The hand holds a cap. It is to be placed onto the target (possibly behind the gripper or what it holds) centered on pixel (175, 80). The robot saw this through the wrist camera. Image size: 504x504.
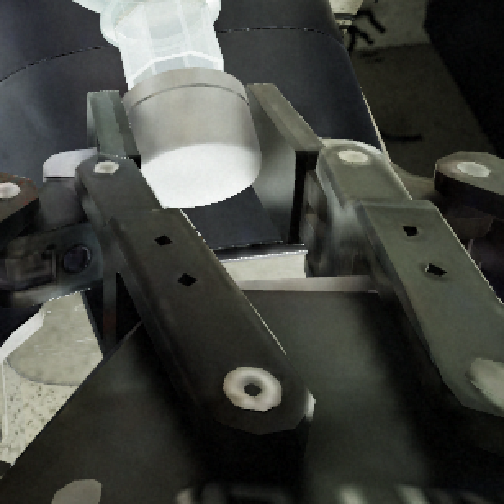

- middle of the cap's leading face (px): (180, 105)
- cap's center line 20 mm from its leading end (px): (196, 177)
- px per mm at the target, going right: 4.0
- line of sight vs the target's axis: 59°
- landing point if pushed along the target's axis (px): (173, 75)
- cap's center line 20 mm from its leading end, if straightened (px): (198, 180)
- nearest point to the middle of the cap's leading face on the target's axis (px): (183, 111)
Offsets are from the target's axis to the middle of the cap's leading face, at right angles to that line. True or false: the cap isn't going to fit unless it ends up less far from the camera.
False
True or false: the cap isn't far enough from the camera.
True
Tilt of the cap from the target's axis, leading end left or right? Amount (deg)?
right, 1°
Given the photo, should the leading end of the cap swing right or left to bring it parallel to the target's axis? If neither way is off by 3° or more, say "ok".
ok
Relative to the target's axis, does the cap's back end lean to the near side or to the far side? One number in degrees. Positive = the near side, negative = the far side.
+6
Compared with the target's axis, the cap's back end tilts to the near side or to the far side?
near side
